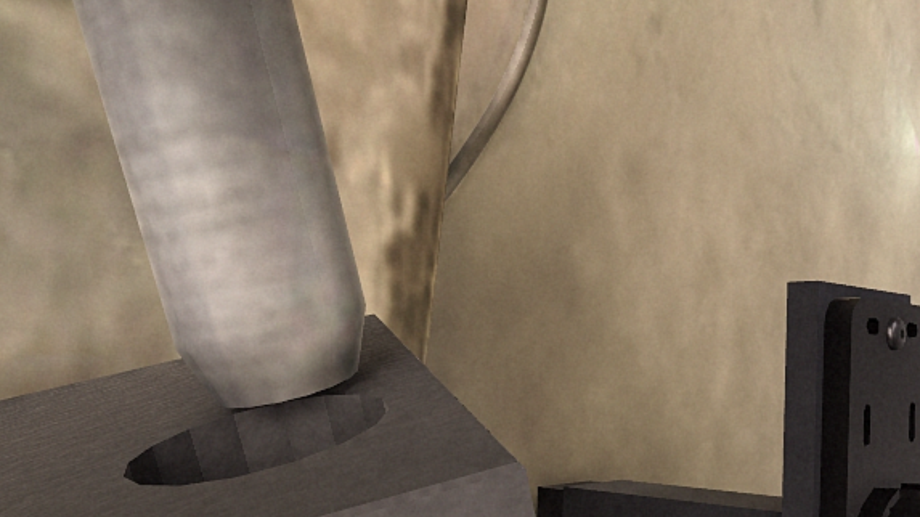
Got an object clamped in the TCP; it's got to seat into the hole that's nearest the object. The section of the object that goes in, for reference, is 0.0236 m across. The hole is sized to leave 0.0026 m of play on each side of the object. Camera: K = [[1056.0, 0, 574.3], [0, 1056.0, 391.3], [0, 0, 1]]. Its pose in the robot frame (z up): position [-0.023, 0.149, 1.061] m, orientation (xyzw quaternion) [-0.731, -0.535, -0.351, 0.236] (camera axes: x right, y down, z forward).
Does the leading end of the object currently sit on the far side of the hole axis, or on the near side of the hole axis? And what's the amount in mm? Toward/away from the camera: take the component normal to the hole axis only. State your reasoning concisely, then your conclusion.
Leading end at [288, 385], hole at [259, 435]
Gap along the axis ≈ 1.2 mm
Pushed straight in, it lands at [290, 394]
Its miss has a component of 32.1 px to the far side
Scale that way ≈ 1.83 px/mm
Offset = 32.1 / 1.83 = 17.5 mm
=> Far side, 17.5 mm
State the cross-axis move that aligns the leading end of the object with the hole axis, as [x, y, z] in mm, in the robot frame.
[0.0, -13.3, 12.3]
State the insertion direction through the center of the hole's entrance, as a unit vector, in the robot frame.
[1.00, 0.00, 0.00]
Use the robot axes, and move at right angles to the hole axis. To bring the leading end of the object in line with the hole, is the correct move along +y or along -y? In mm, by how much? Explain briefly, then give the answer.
Move right ≈ -4.7 mm, along [0.00, 0.85, 0.53]
Move to the far side ≈ -17.5 mm, along [0.00, 0.53, -0.85]
y: -4.7 × 0.85 + -17.5 × 0.53 = -13.3 mm
=> -y, 13.3 mm
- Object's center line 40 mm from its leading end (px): [203, 64]
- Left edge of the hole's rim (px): [122, 470]
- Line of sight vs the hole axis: 76 deg
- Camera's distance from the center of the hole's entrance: 12.4 cm
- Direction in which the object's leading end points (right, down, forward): [0.18, 0.95, 0.26]
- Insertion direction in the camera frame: [0.18, 0.95, 0.26]
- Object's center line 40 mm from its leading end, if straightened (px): [204, 64]
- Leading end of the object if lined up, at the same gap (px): [256, 425]
